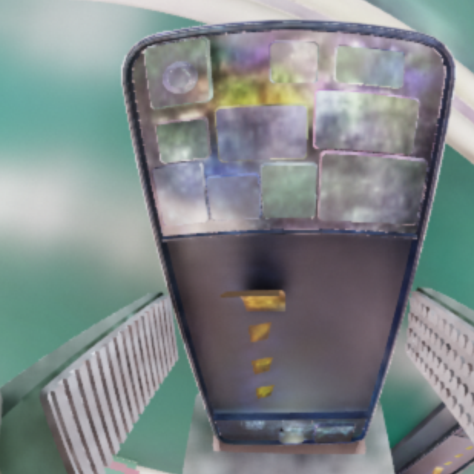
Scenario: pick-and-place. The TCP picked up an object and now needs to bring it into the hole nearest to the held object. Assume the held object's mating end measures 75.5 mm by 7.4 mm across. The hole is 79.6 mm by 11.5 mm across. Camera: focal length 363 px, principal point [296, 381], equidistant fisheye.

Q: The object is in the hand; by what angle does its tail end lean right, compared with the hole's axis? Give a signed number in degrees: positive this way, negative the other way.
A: -4
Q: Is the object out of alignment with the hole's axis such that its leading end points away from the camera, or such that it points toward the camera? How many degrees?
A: Away, 4°
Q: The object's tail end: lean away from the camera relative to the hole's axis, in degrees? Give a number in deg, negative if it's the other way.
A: -4
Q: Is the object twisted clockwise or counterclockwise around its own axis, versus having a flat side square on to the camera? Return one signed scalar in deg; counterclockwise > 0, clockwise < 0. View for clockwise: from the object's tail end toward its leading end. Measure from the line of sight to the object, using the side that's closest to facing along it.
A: 0
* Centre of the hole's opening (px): [290, 444]
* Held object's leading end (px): [291, 440]
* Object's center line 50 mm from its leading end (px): [290, 378]
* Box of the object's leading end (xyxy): [225, 432, 356, 446]
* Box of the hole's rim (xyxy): [212, 432, 366, 454]
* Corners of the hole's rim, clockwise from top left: [214, 432], [364, 435], [366, 454], [212, 451]
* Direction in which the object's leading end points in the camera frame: [-0.01, 0.62, 0.79]
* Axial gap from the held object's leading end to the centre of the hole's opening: 3.7 mm
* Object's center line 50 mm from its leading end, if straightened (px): [299, 372]
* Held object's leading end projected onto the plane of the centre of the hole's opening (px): [290, 443]
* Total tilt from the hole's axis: 5°
